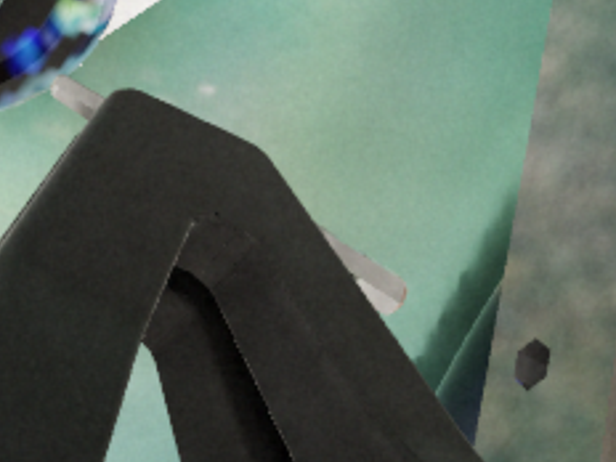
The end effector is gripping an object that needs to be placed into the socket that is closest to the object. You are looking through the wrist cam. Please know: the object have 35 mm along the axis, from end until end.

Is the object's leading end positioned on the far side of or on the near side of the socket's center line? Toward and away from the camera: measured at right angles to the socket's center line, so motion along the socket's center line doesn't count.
far side
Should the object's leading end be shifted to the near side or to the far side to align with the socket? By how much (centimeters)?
0.2 cm to the near side
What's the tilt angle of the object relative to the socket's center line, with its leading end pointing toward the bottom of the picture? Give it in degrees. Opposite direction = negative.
+4
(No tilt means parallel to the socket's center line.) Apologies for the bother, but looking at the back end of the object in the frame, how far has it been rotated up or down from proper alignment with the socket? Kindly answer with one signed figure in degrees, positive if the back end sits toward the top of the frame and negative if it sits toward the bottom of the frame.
+4°
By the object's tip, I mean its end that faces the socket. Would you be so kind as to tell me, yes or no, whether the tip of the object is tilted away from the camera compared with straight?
No
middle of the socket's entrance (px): [531, 364]
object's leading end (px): [399, 299]
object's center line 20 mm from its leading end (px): [209, 180]
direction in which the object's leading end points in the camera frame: [0.81, 0.51, 0.28]
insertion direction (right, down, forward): [0.81, 0.43, 0.40]
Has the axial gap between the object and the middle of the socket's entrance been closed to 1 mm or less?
no
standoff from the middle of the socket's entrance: 1.4 cm
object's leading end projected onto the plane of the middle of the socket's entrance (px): [515, 358]
